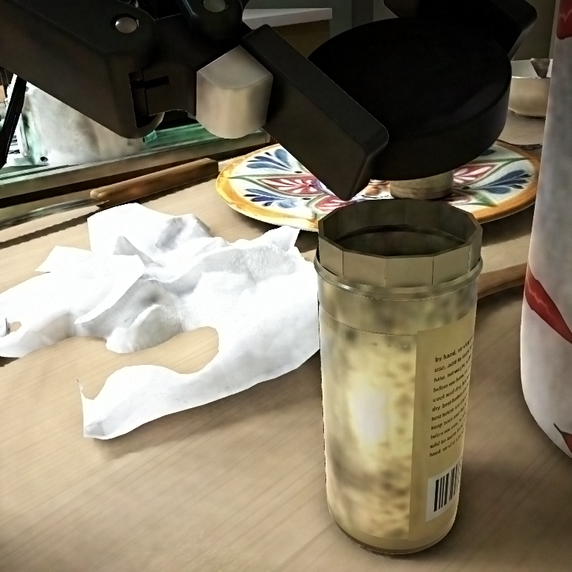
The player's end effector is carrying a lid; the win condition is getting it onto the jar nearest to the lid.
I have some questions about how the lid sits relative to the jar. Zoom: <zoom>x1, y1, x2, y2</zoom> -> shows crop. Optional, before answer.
<zoom>222, 0, 572, 350</zoom>
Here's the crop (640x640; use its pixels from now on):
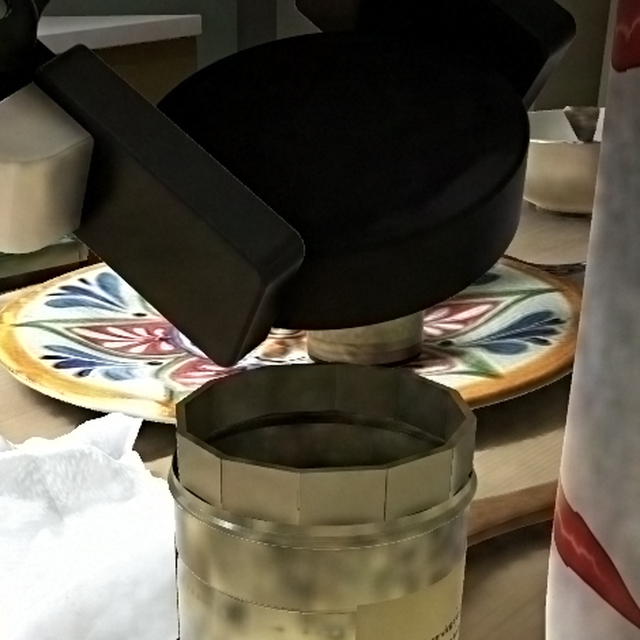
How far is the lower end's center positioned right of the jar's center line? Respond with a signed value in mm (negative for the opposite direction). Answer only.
0.2
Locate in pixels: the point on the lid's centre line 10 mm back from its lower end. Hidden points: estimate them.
(325, 141)
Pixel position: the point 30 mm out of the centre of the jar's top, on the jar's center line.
(324, 205)
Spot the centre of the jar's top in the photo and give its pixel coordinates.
(320, 410)
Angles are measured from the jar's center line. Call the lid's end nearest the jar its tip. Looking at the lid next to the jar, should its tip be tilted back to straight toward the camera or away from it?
Its tip should be tilted back toward the camera.
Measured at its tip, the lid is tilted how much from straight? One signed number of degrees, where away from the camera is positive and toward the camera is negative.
+24°
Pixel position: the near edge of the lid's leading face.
(326, 331)
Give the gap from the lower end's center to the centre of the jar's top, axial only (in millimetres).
29.9
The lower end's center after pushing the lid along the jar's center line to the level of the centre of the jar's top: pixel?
(321, 411)
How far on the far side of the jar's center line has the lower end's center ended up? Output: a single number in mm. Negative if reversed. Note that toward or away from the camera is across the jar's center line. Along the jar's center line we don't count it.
-0.2
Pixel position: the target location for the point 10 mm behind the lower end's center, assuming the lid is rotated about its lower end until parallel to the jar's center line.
(327, 129)
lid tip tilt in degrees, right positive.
2
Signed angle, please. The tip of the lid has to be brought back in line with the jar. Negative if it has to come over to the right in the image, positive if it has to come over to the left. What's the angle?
2°
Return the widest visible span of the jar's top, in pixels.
296
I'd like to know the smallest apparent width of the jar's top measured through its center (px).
109
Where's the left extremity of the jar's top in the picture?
(173, 410)
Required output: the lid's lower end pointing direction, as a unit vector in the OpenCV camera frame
[0.16, 0.62, 0.77]
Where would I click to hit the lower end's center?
(326, 206)
